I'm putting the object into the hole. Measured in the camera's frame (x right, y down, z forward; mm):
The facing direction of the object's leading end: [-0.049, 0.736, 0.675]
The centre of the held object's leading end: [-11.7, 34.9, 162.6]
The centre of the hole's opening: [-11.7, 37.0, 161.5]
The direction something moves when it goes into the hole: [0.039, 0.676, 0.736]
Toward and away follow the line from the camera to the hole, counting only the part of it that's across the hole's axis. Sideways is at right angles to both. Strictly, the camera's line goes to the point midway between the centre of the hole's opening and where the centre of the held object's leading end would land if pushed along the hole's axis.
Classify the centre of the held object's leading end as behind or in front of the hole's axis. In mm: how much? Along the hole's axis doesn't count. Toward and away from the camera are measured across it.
2.3 mm behind
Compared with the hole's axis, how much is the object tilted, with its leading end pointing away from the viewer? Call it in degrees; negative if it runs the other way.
-4
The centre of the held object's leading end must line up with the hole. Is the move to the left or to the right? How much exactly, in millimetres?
0.5 mm left
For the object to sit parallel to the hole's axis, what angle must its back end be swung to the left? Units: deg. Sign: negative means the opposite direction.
6
